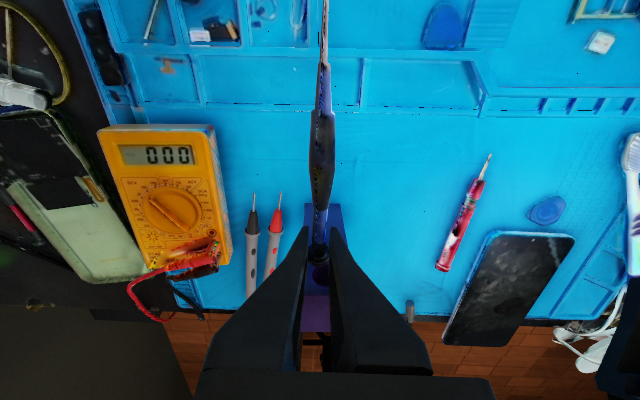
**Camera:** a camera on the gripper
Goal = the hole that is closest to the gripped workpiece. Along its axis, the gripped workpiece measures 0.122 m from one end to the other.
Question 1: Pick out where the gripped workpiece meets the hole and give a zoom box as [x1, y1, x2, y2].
[220, 160, 360, 300]
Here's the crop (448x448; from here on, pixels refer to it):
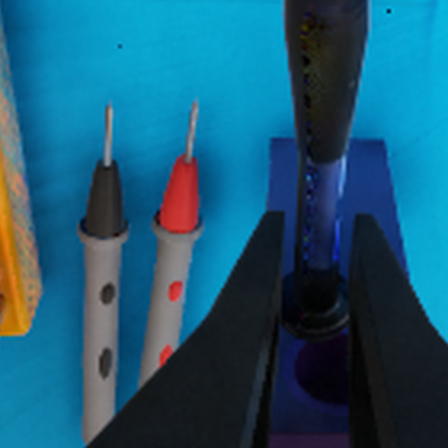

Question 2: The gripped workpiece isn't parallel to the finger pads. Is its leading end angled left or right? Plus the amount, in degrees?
1 deg right

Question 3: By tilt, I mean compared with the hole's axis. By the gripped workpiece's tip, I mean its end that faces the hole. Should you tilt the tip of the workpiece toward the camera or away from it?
toward

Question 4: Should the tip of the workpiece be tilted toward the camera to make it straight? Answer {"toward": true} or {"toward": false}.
{"toward": true}

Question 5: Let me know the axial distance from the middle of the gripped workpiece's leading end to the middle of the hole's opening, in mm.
11.4

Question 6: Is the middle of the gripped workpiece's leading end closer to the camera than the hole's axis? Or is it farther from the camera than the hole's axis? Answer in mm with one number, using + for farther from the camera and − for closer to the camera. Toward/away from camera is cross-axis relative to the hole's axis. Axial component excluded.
1.6

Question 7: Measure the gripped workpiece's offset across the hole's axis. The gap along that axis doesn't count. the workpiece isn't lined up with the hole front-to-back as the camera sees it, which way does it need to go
forward, toward the camera

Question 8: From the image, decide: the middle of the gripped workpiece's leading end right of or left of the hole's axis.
left

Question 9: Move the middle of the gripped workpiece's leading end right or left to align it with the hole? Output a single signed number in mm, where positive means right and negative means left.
5.0

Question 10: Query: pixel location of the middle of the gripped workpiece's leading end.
(314, 311)

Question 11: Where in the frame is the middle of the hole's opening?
(340, 367)

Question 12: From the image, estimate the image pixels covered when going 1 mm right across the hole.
5.6

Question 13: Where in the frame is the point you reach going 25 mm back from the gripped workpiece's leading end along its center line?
(318, 211)

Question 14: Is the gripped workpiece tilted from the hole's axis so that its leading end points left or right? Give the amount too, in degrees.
0 deg

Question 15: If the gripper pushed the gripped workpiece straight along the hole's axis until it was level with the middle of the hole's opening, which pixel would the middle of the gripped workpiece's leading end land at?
(312, 359)

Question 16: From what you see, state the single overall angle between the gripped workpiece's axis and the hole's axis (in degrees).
11
